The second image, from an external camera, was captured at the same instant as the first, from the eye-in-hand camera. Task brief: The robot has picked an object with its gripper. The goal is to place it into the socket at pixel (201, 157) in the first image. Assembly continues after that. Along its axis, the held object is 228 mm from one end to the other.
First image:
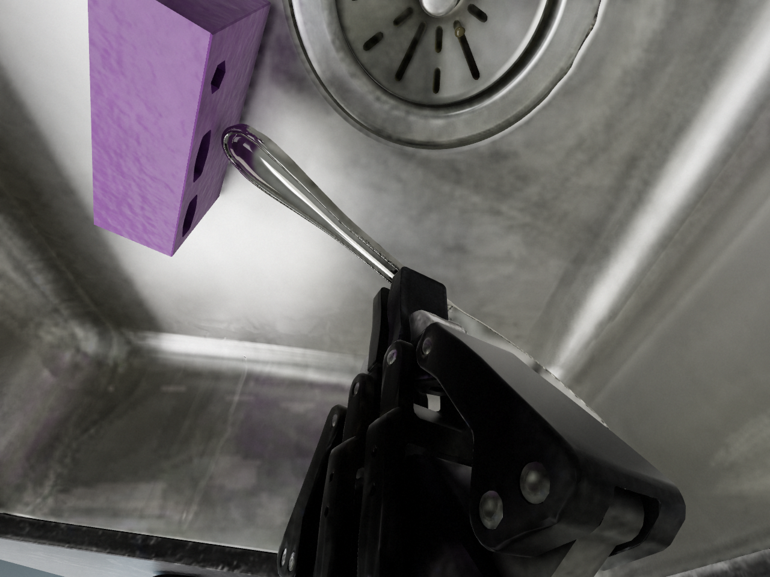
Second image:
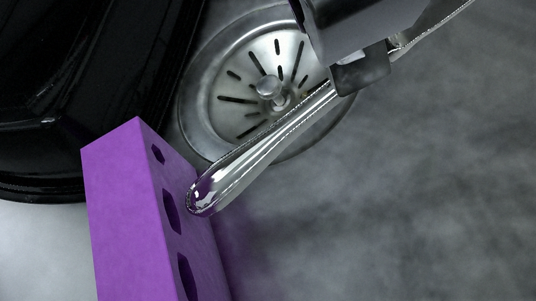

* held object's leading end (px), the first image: [226, 133]
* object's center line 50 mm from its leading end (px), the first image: [321, 211]
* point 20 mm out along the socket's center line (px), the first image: [250, 181]
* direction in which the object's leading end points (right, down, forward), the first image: [-0.77, -0.63, -0.07]
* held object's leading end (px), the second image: [190, 207]
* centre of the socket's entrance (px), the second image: [171, 211]
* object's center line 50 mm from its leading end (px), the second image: [267, 144]
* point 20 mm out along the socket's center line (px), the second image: [211, 189]
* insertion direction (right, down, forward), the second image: [-0.87, 0.48, 0.15]
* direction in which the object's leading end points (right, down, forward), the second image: [-0.71, 0.57, 0.41]
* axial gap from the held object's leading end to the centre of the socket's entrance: 3.0 mm
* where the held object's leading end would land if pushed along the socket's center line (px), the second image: [184, 210]
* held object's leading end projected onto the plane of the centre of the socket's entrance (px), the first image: [219, 129]
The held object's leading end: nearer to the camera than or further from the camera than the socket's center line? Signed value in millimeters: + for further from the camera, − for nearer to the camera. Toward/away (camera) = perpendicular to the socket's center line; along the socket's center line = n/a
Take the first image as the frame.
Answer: 6.9
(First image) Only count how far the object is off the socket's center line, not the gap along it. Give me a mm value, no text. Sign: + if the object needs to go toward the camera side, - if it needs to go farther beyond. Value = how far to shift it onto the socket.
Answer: 6.9
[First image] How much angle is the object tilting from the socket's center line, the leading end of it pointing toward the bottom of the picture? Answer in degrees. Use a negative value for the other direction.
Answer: -12
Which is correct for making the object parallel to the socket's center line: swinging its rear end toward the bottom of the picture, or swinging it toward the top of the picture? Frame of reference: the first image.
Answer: up
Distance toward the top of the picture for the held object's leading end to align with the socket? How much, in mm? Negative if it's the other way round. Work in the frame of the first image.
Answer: -13.0
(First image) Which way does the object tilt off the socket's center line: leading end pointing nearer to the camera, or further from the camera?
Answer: further
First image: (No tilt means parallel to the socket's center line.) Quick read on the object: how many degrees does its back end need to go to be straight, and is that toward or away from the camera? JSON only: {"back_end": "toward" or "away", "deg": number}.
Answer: {"back_end": "away", "deg": 14}
